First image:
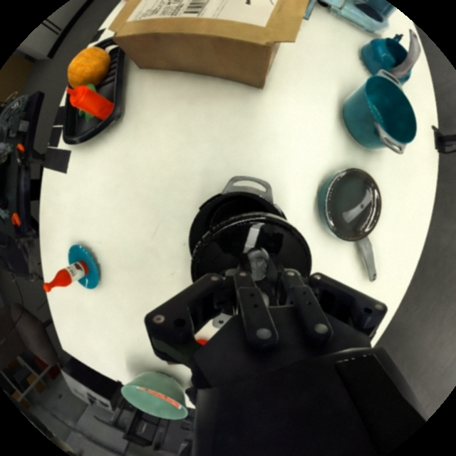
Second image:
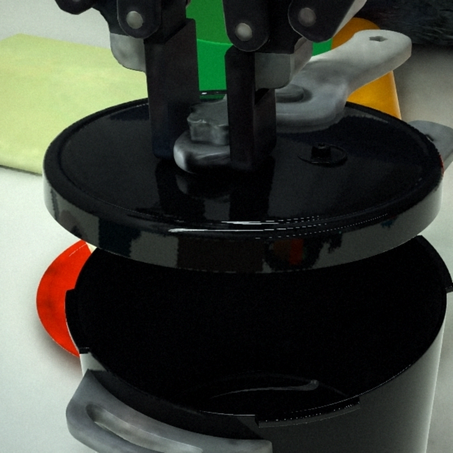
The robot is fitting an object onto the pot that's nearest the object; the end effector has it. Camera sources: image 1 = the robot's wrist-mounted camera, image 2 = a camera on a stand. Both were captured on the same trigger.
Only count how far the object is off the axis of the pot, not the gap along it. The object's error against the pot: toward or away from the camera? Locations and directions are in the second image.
Away
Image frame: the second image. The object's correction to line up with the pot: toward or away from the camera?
Toward
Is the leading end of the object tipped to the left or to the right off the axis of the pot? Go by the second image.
left
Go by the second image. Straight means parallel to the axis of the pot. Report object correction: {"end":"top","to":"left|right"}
{"end":"top","to":"left"}
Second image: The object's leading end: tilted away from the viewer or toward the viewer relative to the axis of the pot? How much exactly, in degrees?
toward, 10.3 degrees
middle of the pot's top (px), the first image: [239, 243]
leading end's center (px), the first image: [251, 269]
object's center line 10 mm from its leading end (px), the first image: [252, 275]
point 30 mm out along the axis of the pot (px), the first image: [239, 252]
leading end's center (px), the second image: [242, 187]
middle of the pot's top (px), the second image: [259, 288]
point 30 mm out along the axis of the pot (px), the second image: [257, 206]
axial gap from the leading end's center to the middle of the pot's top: 20.4 mm
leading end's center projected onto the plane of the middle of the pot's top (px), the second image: [243, 241]
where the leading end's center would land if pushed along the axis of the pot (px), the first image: [250, 262]
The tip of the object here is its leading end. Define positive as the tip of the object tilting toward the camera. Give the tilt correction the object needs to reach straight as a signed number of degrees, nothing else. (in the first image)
-10.5
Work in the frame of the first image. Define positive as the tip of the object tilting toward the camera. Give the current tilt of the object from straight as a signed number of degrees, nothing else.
10.5
